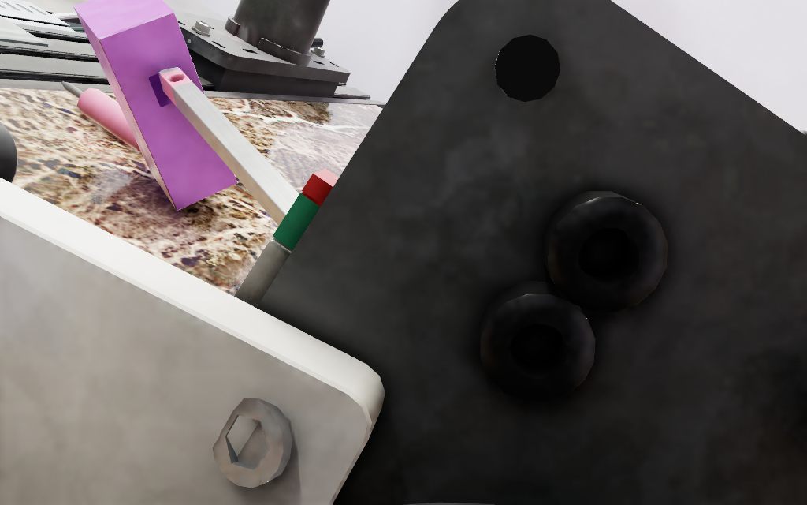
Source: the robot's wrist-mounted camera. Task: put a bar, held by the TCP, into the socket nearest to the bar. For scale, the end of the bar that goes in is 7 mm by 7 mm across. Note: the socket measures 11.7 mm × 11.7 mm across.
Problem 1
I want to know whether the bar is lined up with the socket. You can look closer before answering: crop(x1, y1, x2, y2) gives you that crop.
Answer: crop(90, 10, 220, 140)
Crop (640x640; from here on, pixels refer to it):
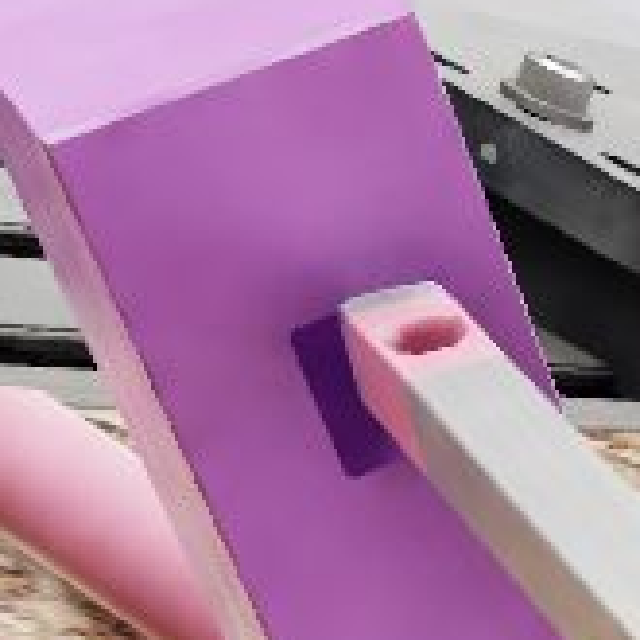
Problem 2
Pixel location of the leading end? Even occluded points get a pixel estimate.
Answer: (371, 311)
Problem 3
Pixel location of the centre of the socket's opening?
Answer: (396, 376)
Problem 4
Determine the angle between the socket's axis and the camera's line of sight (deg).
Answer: 26°
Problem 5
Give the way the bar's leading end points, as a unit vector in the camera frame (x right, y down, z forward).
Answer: [-0.54, -0.51, 0.67]
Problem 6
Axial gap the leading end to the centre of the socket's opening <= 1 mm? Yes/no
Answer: Yes
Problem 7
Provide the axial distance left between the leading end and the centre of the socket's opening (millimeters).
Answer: 0 mm
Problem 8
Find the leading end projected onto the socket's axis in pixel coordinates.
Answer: (398, 378)
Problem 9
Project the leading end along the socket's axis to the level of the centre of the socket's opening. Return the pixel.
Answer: (370, 309)
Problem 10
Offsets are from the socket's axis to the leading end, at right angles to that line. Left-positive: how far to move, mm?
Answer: -1 mm
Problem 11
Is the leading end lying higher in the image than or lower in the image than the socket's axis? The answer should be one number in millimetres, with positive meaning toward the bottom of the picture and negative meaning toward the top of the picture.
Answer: -5
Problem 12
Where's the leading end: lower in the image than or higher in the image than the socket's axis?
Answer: Higher
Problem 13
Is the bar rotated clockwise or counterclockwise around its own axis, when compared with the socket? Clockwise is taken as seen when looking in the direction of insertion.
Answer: Clockwise
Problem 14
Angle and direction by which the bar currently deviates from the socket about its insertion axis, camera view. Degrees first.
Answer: 7° clockwise
